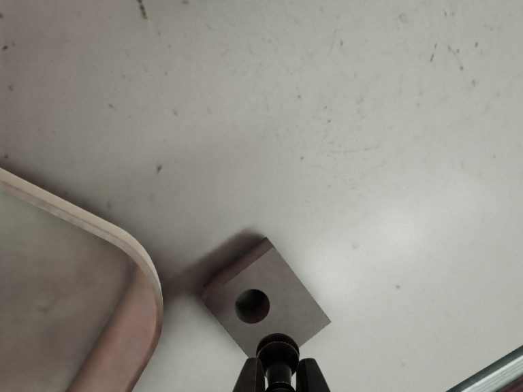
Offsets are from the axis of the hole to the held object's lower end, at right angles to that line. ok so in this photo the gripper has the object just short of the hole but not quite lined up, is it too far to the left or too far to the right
too far to the right
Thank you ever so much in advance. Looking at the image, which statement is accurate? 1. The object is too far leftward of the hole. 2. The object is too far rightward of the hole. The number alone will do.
2
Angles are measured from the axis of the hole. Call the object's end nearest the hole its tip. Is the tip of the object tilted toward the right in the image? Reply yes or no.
yes
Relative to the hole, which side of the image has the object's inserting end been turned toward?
Right
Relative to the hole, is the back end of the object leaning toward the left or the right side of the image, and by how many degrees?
Toward the left side, 10.9 degrees
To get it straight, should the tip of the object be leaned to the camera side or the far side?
Lean it 7.8° to the far side.
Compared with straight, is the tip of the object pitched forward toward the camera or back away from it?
The tip is pitched forward toward the camera.
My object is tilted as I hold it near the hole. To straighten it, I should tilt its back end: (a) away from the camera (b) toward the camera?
b
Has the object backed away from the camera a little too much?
Yes
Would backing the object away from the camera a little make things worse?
Yes
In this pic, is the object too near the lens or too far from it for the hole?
Too far
